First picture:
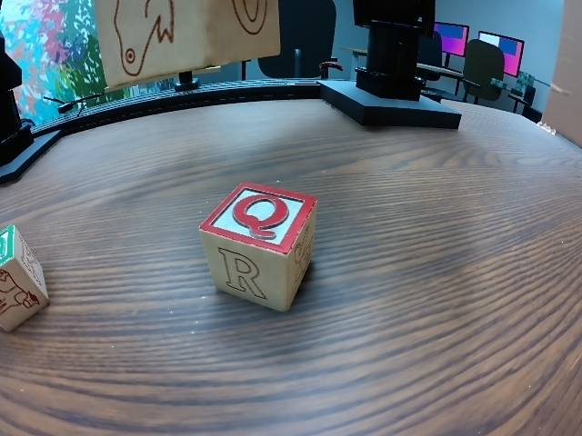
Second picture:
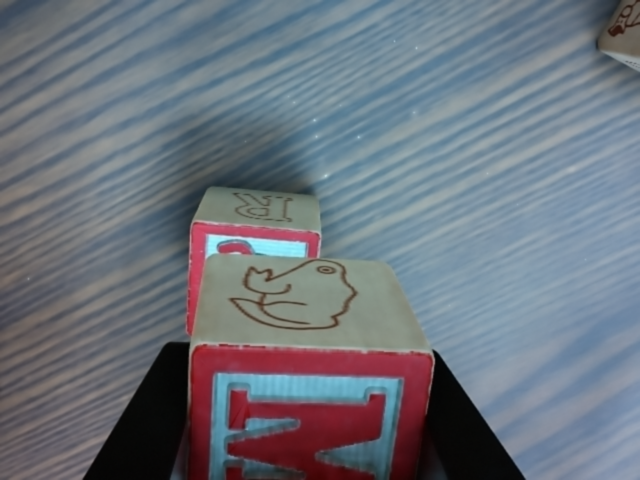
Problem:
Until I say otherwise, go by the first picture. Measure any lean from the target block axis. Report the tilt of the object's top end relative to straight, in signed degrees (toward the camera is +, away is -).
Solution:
-2°
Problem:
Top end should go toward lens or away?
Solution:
toward
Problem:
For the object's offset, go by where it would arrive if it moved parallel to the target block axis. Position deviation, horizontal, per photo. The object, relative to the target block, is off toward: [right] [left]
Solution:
Left
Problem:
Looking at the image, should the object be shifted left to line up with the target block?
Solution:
No
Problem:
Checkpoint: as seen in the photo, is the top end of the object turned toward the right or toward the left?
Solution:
left
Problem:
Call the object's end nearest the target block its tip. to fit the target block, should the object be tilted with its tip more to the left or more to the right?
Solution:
left
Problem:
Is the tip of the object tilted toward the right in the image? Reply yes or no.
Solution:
yes
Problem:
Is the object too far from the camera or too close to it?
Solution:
Too close to the camera, by 4.7 mm.
